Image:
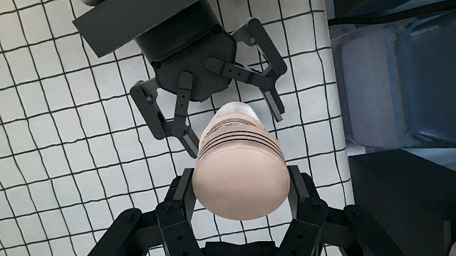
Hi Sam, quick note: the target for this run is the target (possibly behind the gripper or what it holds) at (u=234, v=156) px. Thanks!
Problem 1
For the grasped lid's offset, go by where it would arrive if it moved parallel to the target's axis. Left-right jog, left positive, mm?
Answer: 4.6 mm

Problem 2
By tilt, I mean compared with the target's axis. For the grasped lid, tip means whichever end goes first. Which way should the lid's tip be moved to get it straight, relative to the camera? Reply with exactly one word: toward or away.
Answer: away
